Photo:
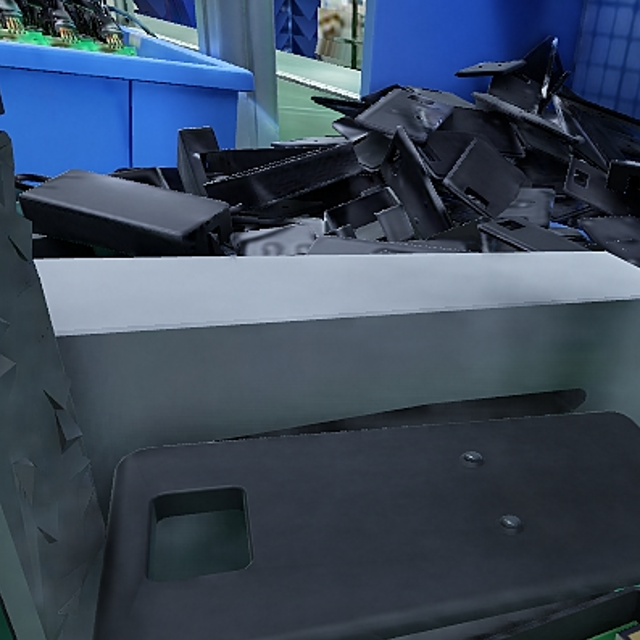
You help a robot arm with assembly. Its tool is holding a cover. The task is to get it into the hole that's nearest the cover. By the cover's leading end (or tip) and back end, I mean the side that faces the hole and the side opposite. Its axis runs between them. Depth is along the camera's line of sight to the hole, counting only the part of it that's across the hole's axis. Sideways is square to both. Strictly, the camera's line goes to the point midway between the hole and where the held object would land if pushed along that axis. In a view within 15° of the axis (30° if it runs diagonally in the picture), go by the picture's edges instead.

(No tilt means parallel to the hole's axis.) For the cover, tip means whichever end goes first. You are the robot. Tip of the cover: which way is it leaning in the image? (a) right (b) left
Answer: a
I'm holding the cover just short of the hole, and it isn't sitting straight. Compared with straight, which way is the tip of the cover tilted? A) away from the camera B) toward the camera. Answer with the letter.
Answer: A
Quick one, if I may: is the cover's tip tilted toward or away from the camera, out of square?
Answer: Away
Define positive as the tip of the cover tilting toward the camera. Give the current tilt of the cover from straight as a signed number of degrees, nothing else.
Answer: -4
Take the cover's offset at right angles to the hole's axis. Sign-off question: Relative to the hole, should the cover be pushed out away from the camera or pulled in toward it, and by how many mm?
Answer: Out away from the camera, 2.8 mm
